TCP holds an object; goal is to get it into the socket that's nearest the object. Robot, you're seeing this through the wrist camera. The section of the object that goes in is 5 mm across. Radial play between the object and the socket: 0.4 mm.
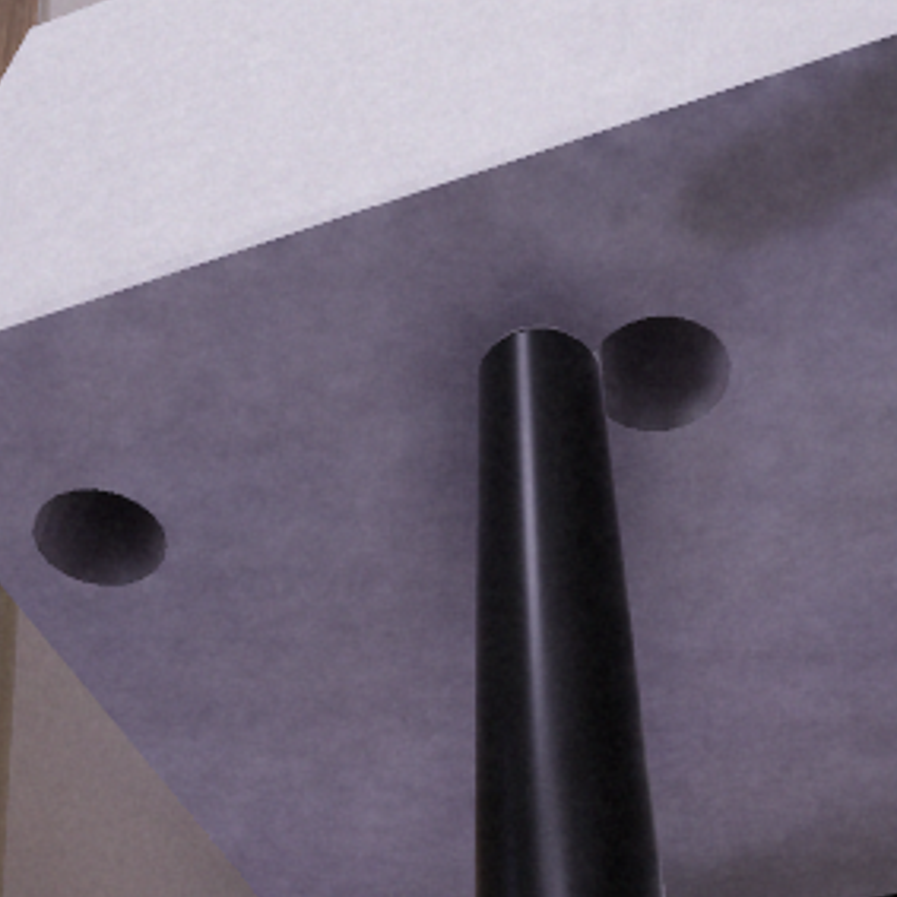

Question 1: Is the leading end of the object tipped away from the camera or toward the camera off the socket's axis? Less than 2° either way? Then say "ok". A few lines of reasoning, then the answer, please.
Leading end at (537, 363)
20 mm back along its center line: (565, 824)
If it were straight, that would be at (556, 805)
The difference has a component of 20.6 px away from the camera
At about 22.92 px/mm, that's 20.6 / 22.92 = 0.9 mm
Its rear end leans asin(0.9 / 20) = 3° that way, so its leading end points toward the camera
So: toward

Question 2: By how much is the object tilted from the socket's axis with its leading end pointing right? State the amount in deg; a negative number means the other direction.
0

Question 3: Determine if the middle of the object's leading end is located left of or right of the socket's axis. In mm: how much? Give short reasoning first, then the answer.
Leading end at (537, 363), socket at (658, 375)
Gap along the axis ≈ 4.4 mm
Pushed straight in, it lands at (534, 296)
Its miss has a component of 115.9 px left
Scale that way ≈ 24.92 px/mm
Offset = 115.9 / 24.92 = 4.7 mm
So: 4.7 mm left

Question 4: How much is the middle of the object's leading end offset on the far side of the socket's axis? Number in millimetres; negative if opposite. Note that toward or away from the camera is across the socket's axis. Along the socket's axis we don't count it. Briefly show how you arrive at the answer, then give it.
Leading end at (537, 363), socket at (658, 375)
Gap along the axis ≈ 4.4 mm
Pushed straight in, it lands at (534, 296)
Its miss has a component of 91.0 px toward the camera
Scale that way ≈ 20.39 px/mm
Offset = 91.0 / 20.39 = 4.5 mm
So: -4.5

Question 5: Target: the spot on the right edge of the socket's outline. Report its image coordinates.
(731, 368)

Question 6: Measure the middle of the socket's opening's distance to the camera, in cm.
6.1 cm
